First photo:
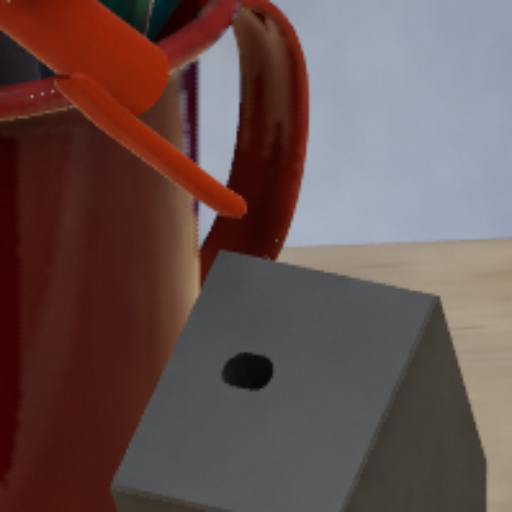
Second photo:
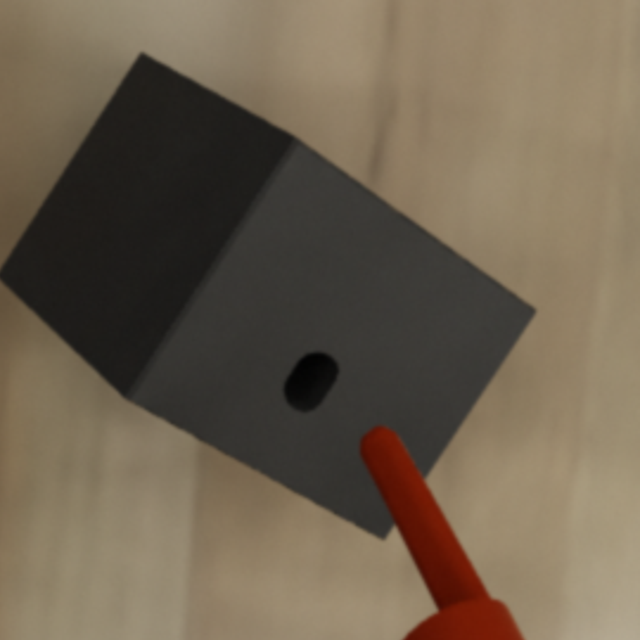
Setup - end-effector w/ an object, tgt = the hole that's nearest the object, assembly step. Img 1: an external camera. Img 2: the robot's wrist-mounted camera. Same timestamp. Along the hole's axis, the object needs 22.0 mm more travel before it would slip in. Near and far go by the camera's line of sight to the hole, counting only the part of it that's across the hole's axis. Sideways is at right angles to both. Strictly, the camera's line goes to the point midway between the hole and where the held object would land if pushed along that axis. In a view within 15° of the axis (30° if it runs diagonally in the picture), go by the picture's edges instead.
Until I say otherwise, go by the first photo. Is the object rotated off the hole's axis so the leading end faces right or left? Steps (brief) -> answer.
Leading end at (239, 212)
30 mm back along its center line: (85, 95)
If it were straight, that would be at (188, 55)
The difference has a component of 110.7 px left
At about 8.86 px/mm, that's 110.7 / 8.86 = 12.5 mm
Its rear end leans asin(12.5 / 30) = 25° that way, so its leading end points right
=> right

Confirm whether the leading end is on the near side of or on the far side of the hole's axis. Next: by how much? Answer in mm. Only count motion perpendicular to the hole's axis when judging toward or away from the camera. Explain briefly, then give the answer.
The first photo: leading end at (239, 212), hole at (248, 371)
The second photo: leading end at (372, 433), hole at (310, 381)
Let g be the gap along the axis, d the offset away from the first photo's camera, and s the offset to the right in the first photo
s ≈ 4.8 mm
In the first photo it looks 17.9 mm out along the axis: 0.6 g + 0.8 d = 17.9
In the second photo it looks 6.9 mm out along the axis: 0.59 g - 0.61 d - 0.53 s = 6.9
Solving: g = 22.0 mm, d = 5.8 mm
=> far side, 5.8 mm
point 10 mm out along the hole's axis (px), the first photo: (232, 322)
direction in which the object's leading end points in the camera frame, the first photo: [0.54, 0.41, 0.73]
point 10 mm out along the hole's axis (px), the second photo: (361, 420)
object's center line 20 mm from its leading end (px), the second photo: (472, 620)
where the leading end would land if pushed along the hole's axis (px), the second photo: (257, 344)
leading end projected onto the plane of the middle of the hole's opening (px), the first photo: (274, 321)
